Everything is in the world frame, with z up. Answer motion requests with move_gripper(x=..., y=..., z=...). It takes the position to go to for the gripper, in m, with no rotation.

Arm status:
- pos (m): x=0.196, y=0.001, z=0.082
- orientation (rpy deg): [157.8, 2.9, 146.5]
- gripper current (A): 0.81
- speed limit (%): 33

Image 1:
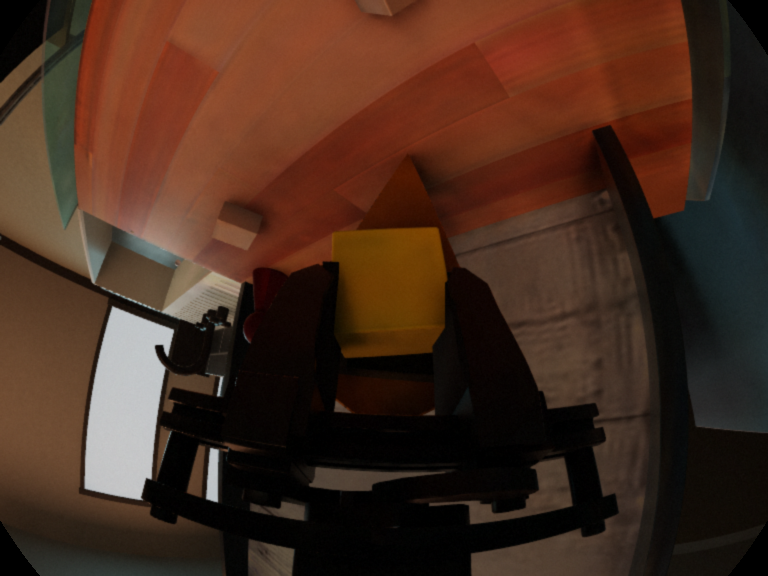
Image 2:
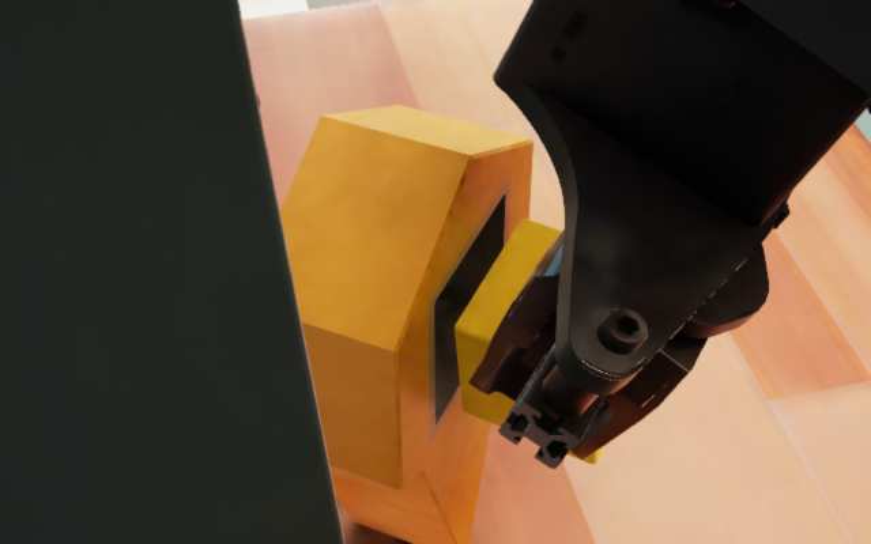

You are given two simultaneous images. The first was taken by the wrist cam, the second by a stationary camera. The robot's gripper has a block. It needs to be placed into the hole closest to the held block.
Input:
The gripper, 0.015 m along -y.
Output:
move_gripper(x=0.196, y=-0.014, z=0.082)
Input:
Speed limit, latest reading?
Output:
33%
